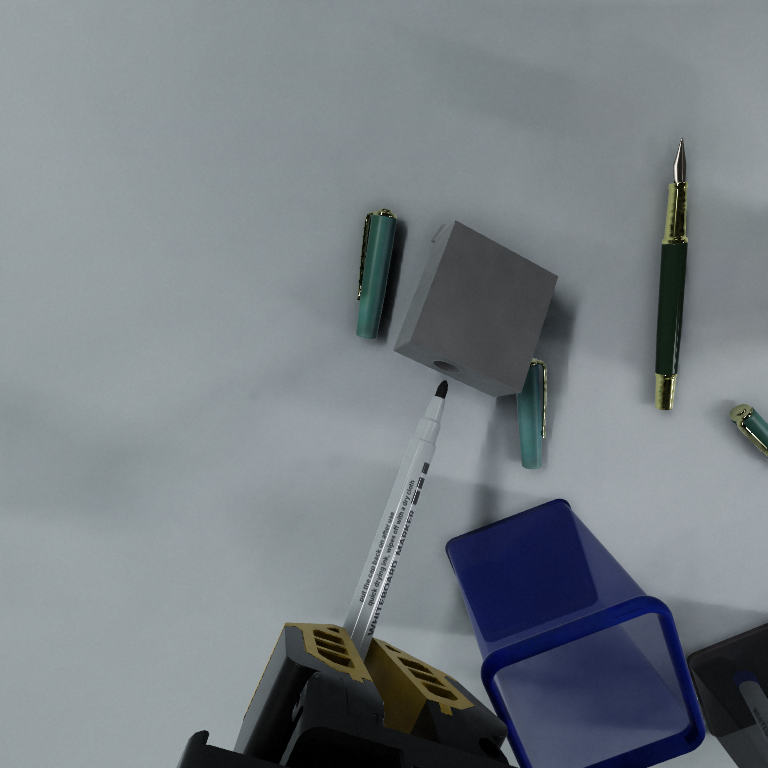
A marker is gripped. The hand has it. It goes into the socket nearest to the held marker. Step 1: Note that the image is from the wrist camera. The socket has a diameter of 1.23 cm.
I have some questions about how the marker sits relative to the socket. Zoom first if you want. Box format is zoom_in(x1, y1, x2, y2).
zoom_in(360, 330, 510, 480)
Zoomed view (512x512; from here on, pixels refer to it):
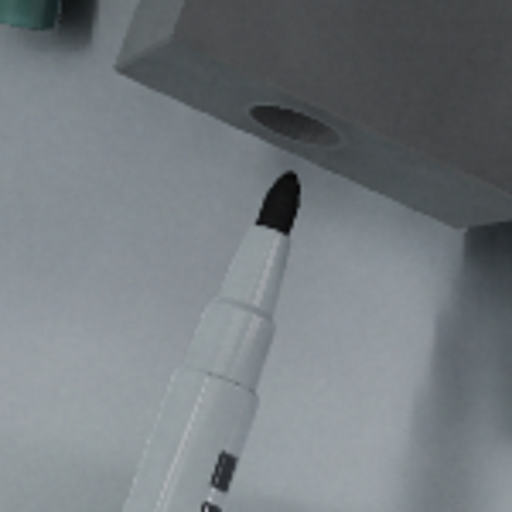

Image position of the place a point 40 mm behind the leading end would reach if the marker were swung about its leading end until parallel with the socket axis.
[187, 466]

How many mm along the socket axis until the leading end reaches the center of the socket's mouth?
6.1 mm

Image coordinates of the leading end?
[292, 172]

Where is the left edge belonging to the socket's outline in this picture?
[249, 110]

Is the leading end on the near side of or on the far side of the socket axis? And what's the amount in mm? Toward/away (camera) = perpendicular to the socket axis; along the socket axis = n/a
0.0 mm

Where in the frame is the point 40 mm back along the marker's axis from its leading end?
[189, 466]

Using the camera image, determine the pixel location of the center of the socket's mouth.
[294, 125]

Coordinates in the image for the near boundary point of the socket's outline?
[299, 112]

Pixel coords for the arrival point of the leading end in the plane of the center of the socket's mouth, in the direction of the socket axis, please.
[307, 130]

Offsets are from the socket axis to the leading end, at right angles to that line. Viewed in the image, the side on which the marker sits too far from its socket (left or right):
Right

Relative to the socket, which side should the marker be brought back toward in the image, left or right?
Left

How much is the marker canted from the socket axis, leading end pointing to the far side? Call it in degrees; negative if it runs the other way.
1

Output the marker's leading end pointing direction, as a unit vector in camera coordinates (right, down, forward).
[0.35, -0.91, 0.23]
